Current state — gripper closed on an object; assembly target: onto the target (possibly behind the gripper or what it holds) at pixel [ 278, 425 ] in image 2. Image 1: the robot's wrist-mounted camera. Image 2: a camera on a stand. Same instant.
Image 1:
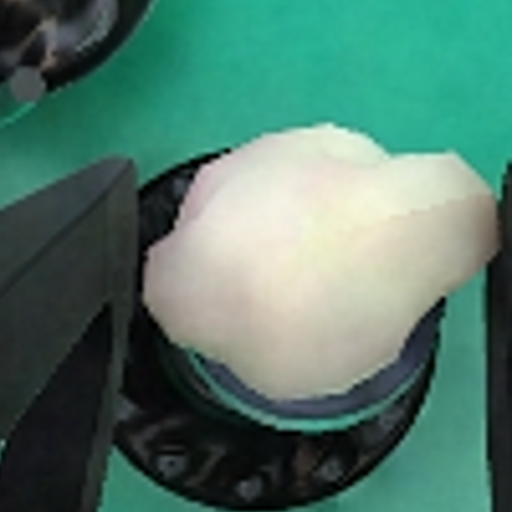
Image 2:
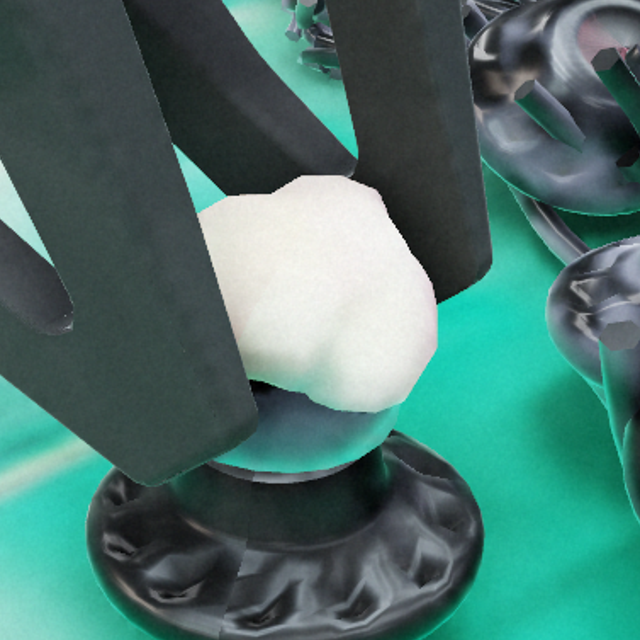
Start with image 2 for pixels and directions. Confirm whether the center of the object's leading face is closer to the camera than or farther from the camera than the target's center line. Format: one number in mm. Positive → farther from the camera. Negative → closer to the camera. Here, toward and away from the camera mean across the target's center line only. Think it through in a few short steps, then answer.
Lower end at (263, 382), target at (278, 425)
Gap along the axis ≈ 8.2 mm
Pushed straight on, it lands at (263, 454)
Its miss has a component of 29.7 px closer to the camera
Scale that way ≈ 5.72 px/mm
Offset = 29.7 / 5.72 = 5.2 mm
So: -5.2
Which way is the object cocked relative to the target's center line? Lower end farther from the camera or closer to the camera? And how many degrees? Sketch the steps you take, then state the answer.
If it were straight, the object would be seen about 58° from end-on
It's seen about 53° from end-on
Its top leans 58 - 53 = 5° closer to the camera, so its lower end points farther from the camera
So: 5° farther
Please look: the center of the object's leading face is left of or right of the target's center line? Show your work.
Lower end at (263, 382), target at (278, 425)
Gap along the axis ≈ 8.2 mm
Pushed straight on, it lands at (263, 454)
Its miss has a component of 15.5 px left
Scale that way ≈ 10.41 px/mm
Offset = 15.5 / 10.41 = 1.5 mm
So: Left
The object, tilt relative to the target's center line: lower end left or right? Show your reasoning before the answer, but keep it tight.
Lower end at (263, 382)
10 mm back along its center line: (280, 293)
If it were straight, that would be at (262, 286)
The difference has a component of 17.7 px right
At about 11.58 px/mm, that's 17.7 / 11.58 = 1.5 mm
Its top leans asin(1.5 / 10) = 9° that way, so its lower end points left
So: Left
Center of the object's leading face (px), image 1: (308, 300)
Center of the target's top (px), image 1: (254, 323)
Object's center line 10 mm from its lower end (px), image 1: (312, 271)
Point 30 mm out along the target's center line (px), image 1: (252, 301)
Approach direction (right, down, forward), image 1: [-0.04, 0.11, 0.99]
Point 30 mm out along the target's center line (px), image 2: (280, 135)
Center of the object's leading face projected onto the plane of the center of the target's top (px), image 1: (305, 306)
